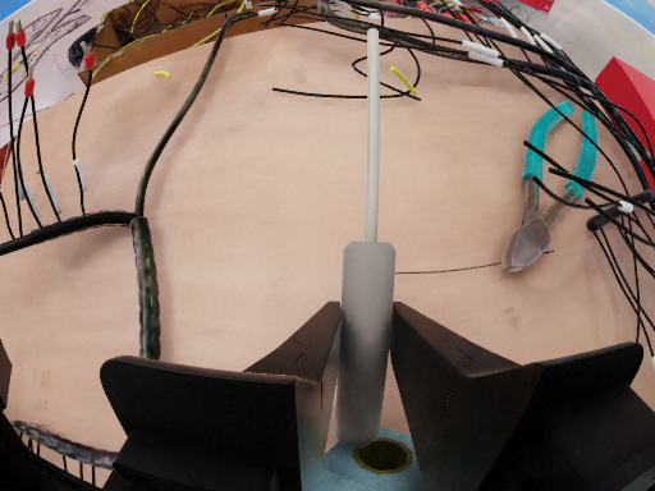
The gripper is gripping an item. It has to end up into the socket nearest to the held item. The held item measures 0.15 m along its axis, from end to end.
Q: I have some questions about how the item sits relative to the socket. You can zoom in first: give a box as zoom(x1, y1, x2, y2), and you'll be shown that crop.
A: zoom(270, 251, 510, 491)
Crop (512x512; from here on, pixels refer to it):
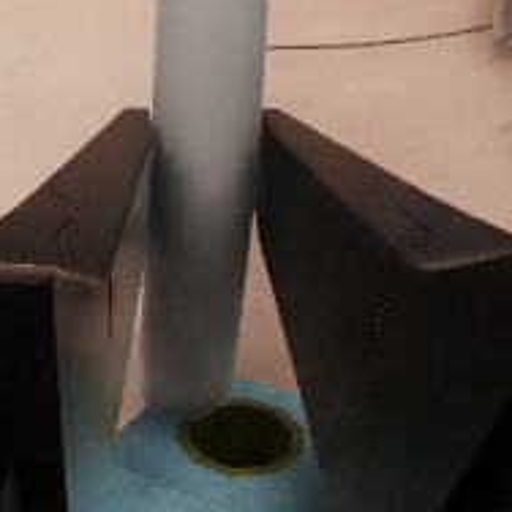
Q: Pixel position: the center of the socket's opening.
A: (240, 434)
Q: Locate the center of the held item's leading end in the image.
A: (184, 399)
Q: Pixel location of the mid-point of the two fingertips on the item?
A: (189, 138)
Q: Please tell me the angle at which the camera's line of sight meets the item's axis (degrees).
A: 52
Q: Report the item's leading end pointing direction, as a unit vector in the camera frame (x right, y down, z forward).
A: [-0.04, 1.00, 0.05]
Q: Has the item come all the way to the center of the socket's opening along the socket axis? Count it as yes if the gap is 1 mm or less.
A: Yes
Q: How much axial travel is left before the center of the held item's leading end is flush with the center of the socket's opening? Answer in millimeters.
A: 0 mm
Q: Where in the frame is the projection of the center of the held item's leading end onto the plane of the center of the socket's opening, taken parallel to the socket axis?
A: (183, 401)
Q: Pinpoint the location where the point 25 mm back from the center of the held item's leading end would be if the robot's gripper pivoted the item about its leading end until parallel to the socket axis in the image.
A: (197, 280)
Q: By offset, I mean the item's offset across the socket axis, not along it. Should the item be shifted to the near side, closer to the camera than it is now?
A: Yes
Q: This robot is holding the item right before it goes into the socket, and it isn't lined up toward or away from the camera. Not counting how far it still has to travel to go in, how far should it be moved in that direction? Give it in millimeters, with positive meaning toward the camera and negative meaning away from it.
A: +8 mm
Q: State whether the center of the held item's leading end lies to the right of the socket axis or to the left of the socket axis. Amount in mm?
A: 11 mm left
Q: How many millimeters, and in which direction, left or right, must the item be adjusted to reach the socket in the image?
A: 11 mm, right
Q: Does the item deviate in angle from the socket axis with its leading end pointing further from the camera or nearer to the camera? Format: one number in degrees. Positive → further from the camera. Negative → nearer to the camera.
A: 1
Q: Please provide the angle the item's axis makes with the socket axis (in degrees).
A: 1
